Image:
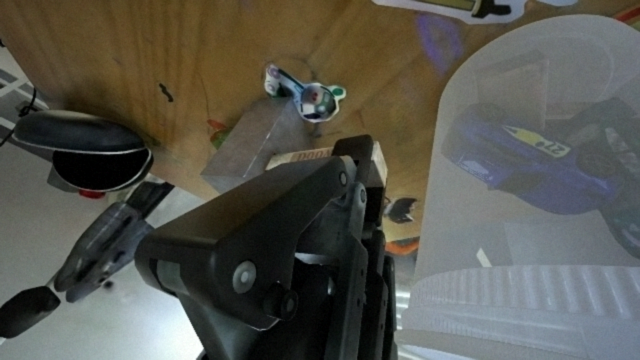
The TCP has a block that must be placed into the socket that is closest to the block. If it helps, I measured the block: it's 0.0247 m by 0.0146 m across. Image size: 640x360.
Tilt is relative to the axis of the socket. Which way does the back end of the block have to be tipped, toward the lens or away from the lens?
Away from the lens

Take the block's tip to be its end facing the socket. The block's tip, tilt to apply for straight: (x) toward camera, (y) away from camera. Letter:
x

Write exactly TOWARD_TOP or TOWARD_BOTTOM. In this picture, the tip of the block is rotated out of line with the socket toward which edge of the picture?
TOWARD_BOTTOM

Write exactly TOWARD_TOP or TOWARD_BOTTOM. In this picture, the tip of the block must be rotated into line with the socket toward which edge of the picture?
TOWARD_TOP

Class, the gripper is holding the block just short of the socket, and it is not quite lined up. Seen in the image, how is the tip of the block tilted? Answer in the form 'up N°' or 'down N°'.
down 5°

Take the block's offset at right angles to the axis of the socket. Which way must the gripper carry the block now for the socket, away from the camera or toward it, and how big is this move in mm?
Away from the camera, 2.5 mm.
